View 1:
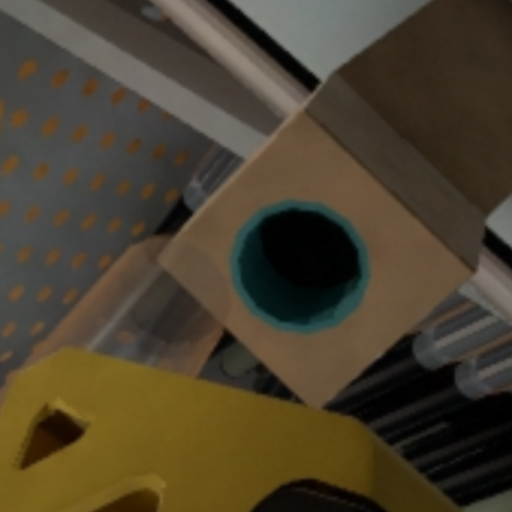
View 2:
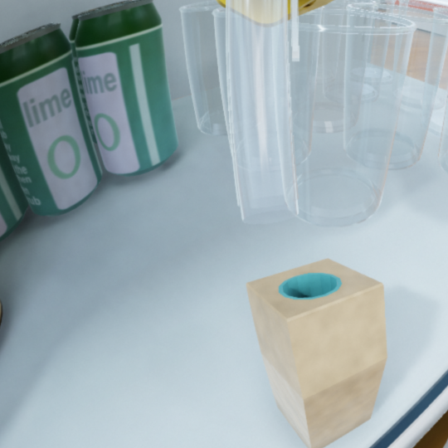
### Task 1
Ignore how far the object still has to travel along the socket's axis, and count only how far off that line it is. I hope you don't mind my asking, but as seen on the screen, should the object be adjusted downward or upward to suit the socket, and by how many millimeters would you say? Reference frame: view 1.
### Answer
Downward, 2.8 mm
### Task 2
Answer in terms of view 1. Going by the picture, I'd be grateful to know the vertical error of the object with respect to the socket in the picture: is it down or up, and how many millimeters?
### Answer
Up, 2.8 mm
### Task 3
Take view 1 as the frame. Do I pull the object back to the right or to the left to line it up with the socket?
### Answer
right
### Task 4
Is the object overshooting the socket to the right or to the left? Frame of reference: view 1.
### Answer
left
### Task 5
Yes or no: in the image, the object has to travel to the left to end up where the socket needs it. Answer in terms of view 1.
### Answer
No
